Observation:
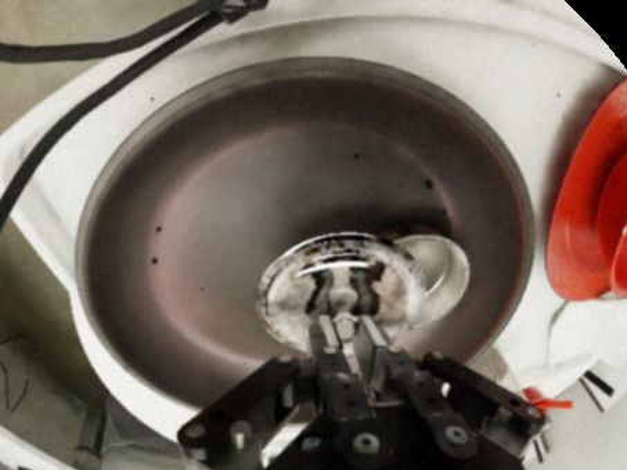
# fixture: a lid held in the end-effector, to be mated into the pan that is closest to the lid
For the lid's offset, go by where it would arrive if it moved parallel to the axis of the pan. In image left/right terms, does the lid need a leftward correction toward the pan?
Yes
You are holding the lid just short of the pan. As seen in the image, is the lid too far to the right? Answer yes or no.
Yes
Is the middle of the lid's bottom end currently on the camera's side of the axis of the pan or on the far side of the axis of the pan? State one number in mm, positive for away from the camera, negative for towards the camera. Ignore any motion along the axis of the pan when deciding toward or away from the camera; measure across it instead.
-28.1
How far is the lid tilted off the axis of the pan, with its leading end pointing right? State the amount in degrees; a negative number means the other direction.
4
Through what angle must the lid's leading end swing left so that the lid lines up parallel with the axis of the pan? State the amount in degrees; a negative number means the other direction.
4
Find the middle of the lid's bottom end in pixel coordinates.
[342, 304]
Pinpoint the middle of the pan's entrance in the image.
[319, 334]
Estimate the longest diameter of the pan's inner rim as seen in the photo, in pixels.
448
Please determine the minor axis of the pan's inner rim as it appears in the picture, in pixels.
347
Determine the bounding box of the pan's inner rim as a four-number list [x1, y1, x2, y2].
[82, 72, 529, 424]
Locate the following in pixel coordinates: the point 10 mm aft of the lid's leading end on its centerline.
[343, 318]
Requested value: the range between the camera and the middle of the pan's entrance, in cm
19.8 cm
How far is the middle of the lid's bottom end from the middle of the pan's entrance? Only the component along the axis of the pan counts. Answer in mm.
4.7 mm
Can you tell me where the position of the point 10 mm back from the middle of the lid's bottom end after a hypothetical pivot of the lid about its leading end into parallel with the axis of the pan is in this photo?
[345, 317]
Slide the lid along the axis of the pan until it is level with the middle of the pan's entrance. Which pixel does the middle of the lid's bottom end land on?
[340, 298]
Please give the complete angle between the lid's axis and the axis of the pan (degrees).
4
